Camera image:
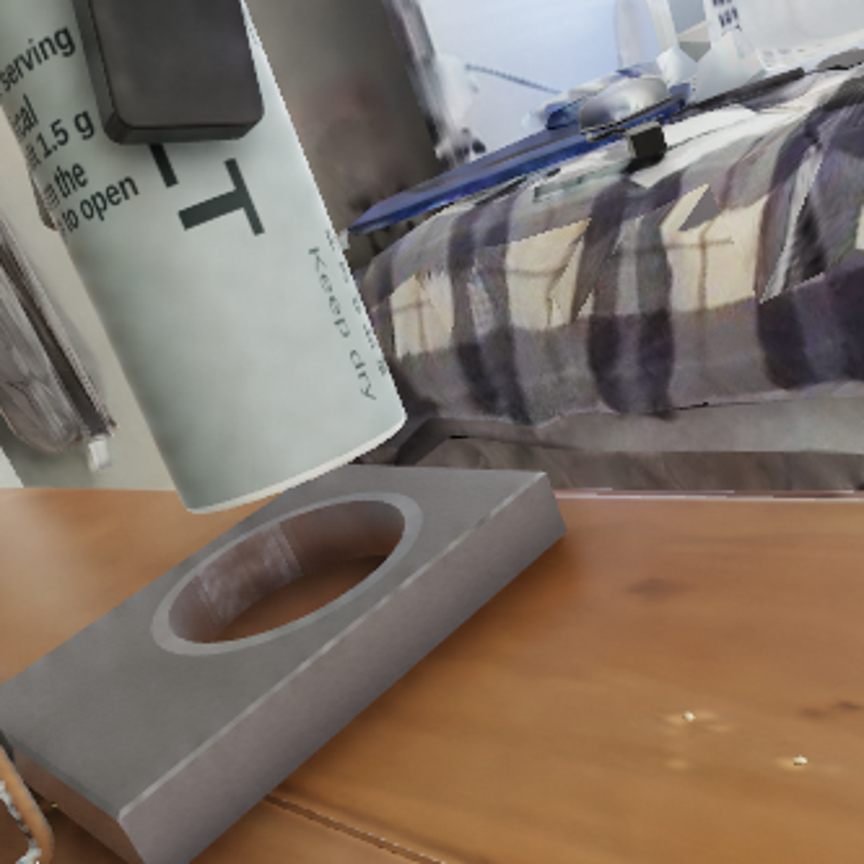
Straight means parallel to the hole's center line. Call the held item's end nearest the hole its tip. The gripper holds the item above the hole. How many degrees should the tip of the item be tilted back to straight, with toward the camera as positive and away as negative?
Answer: -9°
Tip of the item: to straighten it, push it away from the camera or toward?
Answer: Away
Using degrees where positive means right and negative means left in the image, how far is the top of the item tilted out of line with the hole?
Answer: 2°
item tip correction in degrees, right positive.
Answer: 2
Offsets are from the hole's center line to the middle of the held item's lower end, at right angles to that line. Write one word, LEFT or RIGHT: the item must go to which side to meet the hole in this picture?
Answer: LEFT
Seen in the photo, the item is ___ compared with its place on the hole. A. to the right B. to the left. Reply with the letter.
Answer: A
